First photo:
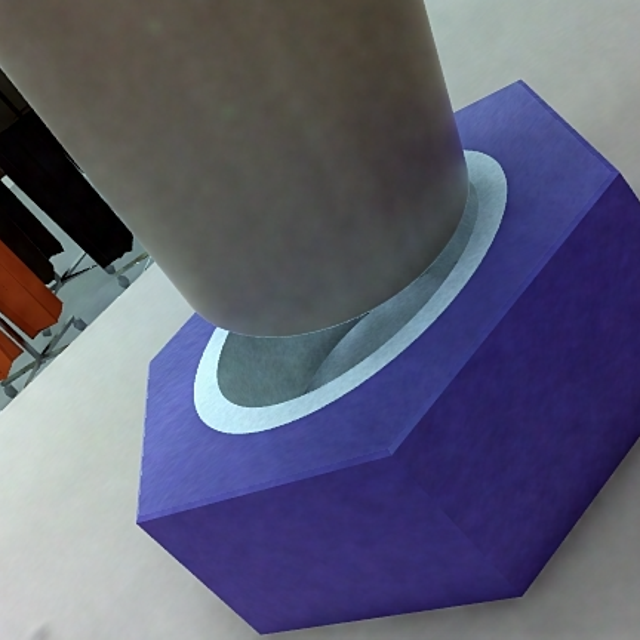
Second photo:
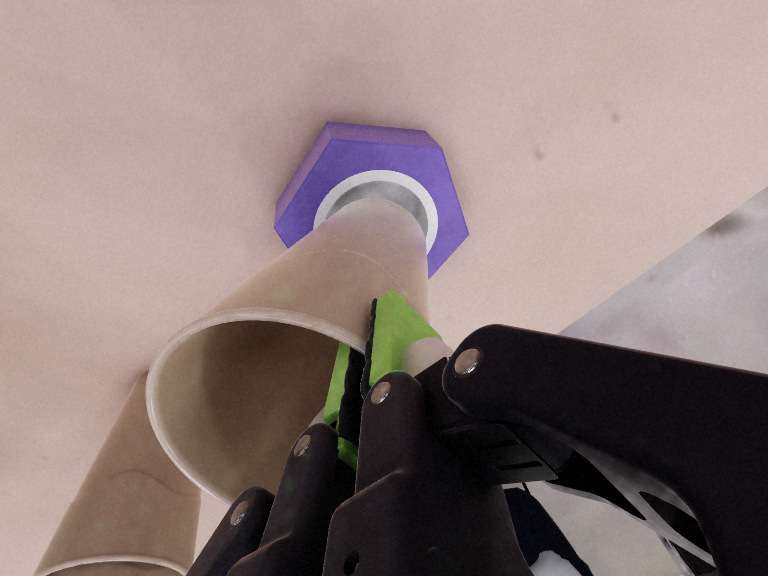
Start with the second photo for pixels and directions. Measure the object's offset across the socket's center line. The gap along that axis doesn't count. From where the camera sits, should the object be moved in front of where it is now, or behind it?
in front

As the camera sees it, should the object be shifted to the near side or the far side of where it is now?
the near side

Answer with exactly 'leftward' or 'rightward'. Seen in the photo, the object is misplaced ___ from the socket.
leftward

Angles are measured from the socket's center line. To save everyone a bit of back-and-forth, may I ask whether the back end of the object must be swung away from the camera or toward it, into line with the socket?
Away

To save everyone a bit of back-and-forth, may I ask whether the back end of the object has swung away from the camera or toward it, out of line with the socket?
Toward

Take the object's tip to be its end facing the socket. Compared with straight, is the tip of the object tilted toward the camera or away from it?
The tip is tilted 14° away from the camera.

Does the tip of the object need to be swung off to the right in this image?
No.
